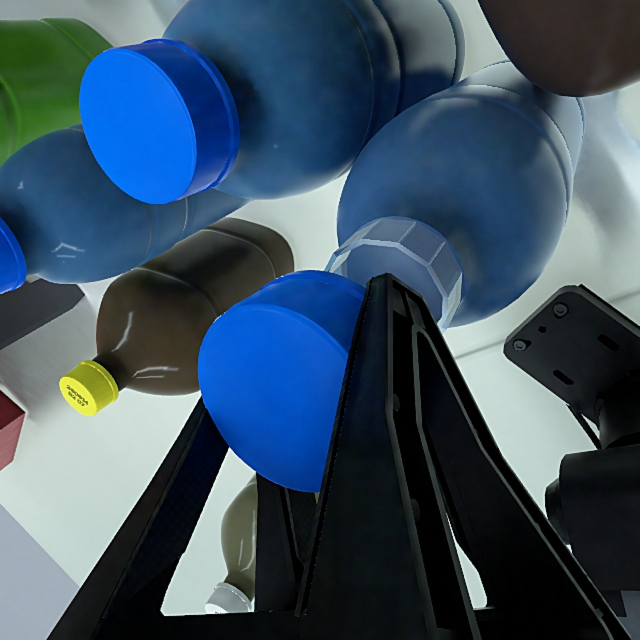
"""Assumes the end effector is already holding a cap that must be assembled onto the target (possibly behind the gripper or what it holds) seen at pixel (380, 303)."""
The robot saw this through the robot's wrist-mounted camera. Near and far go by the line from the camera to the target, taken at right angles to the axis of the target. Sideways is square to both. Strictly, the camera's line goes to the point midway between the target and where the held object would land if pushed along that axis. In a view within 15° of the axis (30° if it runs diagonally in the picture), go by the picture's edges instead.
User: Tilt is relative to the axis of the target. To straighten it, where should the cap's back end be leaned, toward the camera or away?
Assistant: It should be leaned away from the camera.

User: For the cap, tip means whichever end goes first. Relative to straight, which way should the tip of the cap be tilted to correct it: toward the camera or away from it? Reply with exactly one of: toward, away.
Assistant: toward
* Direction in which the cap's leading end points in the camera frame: [0.48, -0.34, 0.81]
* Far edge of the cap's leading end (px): (281, 418)

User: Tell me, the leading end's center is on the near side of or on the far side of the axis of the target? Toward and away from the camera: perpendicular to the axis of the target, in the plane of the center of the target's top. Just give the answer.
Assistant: Far side
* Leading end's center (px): (323, 364)
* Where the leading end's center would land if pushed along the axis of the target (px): (371, 303)
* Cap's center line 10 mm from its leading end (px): (301, 383)

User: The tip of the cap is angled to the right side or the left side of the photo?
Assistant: It is angled to the right side.
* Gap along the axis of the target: 30 mm

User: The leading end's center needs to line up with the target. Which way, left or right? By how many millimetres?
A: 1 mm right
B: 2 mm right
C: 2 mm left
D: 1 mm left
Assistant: B

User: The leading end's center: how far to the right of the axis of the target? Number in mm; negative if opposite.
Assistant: -2
